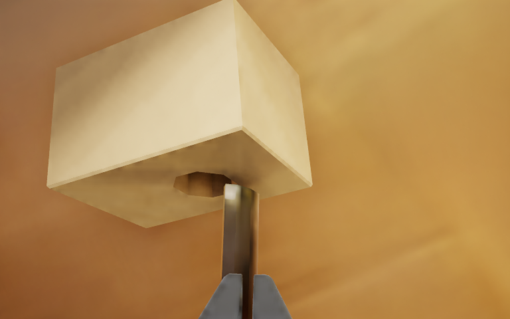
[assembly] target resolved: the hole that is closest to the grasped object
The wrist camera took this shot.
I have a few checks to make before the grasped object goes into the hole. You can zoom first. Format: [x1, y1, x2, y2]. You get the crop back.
[90, 49, 360, 319]
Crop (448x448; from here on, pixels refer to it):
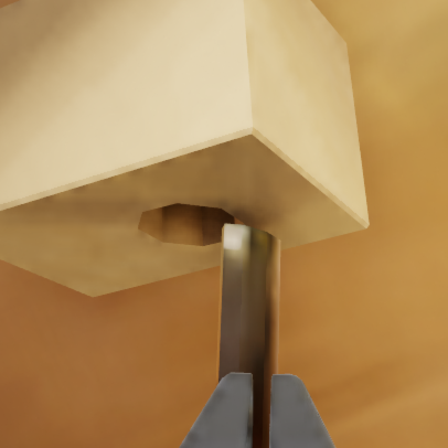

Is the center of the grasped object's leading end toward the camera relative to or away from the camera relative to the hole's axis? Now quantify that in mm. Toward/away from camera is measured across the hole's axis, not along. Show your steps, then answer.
Leading end at (251, 230), hole at (190, 225)
Gap along the axis ≈ 1.9 mm
Pushed straight in, it lands at (250, 216)
Its miss has a component of 6.3 px toward the camera
Scale that way ≈ 3.02 px/mm
Offset = 6.3 / 3.02 = 2.1 mm
=> 2.1 mm toward

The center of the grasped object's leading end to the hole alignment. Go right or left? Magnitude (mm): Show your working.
Leading end at (251, 230), hole at (190, 225)
Gap along the axis ≈ 1.9 mm
Pushed straight in, it lands at (250, 216)
Its miss has a component of 60.1 px right
Scale that way ≈ 7.79 px/mm
Offset = 60.1 / 7.79 = 7.7 mm
=> 7.7 mm left

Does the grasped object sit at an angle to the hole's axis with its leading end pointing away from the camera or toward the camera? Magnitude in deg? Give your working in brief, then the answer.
If it were straight, the grasped object would be seen about 68° from end-on
It's seen about 74° from end-on
Its back end leans 74 - 68 = 6° away from the camera, so its leading end points toward the camera
=> 6 degrees toward
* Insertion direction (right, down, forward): [-0.07, -0.90, 0.42]
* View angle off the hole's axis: 67 degrees
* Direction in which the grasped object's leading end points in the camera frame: [0.02, -0.95, 0.32]
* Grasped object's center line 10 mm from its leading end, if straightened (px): (256, 305)
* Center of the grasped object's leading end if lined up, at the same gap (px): (191, 239)
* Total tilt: 8 degrees
